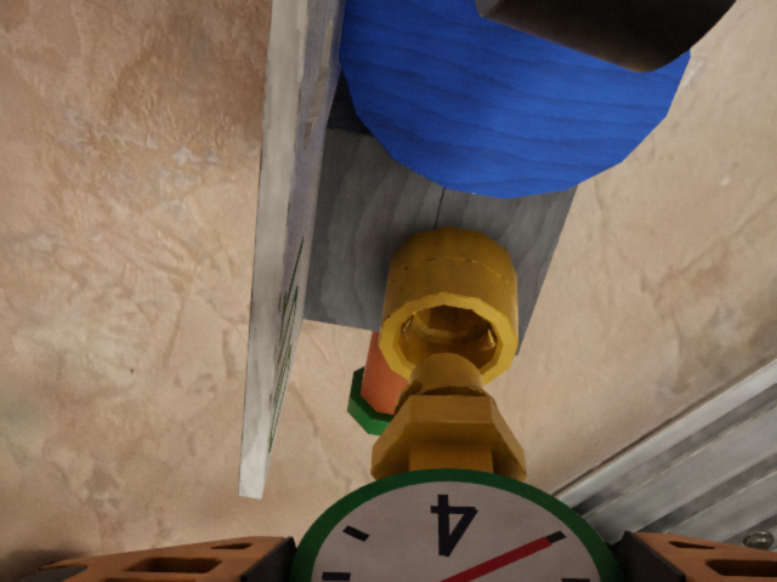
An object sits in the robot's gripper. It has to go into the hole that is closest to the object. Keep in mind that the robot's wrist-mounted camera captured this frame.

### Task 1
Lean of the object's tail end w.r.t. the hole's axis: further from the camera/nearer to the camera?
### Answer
Nearer
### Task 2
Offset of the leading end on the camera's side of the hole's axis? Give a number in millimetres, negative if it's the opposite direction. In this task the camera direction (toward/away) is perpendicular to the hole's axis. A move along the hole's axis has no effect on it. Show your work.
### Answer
Leading end at (445,379), hole at (447,345)
Gap along the axis ≈ 11.5 mm
Pushed straight in, it lands at (447,339)
Its miss has a component of 5.9 px nearer to the camera
Scale that way ≈ 3.33 px/mm
Offset = 5.9 / 3.33 = 1.8 mm
Final answer: 1.8
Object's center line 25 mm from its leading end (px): (448,460)
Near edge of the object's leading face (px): (446,349)
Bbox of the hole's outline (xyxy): [396, 307, 499, 380]
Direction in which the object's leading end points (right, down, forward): [0.03, -0.50, 0.87]
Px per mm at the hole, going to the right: 4.7
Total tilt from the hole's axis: 12°
